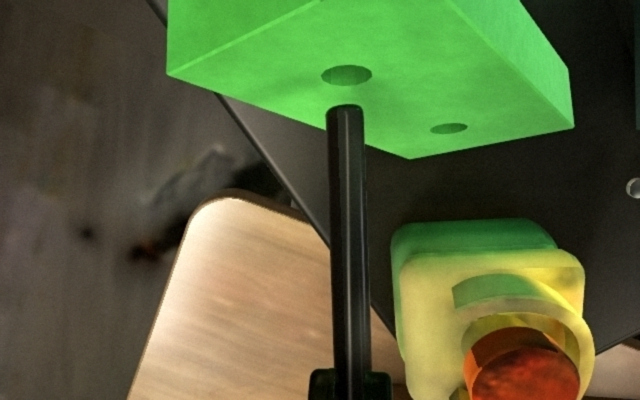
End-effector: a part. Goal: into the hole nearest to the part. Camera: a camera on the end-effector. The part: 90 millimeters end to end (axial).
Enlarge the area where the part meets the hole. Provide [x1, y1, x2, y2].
[220, 0, 440, 220]
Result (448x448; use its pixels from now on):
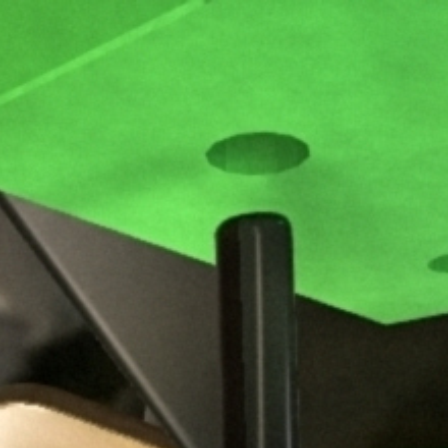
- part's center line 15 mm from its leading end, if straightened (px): (257, 333)
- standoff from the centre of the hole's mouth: 9 mm
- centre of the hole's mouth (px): (257, 154)
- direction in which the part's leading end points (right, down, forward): [-0.04, -1.00, -0.01]
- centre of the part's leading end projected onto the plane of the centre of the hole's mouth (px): (251, 145)

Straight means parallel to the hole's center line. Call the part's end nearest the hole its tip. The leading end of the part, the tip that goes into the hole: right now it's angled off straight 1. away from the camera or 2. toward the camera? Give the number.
2

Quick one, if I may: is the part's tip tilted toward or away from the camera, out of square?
Toward
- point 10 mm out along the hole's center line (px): (260, 229)

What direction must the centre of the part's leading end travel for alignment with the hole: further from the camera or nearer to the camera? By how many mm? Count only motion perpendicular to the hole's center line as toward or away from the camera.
3 mm further
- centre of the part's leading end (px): (253, 215)
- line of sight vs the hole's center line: 66.5 deg

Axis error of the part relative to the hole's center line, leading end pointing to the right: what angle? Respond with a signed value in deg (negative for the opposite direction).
-0.1
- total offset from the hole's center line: 3 mm
